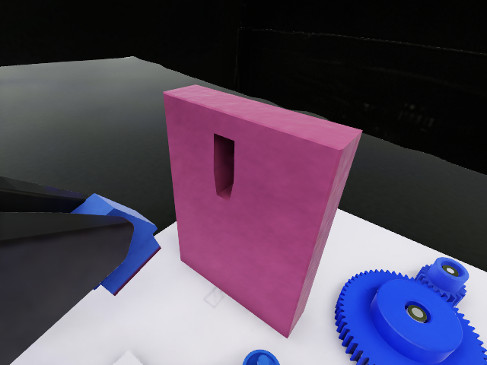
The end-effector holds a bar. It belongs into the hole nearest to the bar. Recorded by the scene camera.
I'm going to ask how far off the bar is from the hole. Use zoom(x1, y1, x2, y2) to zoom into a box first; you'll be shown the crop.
zoom(100, 100, 260, 260)
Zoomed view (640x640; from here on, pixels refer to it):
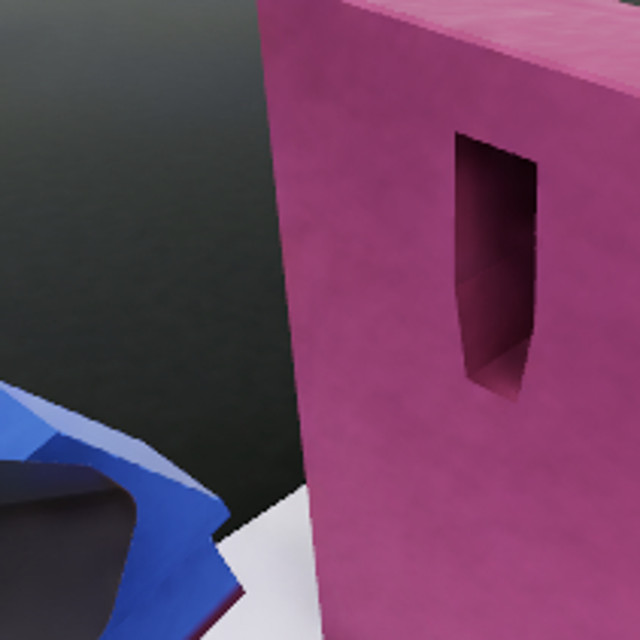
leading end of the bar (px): [179, 462]
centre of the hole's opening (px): [494, 278]
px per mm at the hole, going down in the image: 10.6
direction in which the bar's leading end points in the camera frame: [0.58, -0.63, 0.51]
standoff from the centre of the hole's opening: 35 mm
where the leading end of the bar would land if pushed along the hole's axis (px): [492, 278]

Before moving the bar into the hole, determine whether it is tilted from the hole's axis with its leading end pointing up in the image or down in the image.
up

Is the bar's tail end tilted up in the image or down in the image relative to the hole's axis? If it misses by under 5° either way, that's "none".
down

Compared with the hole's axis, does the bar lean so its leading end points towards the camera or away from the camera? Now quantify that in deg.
towards, 11°

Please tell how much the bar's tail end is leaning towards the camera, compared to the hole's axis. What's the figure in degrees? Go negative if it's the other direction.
-11
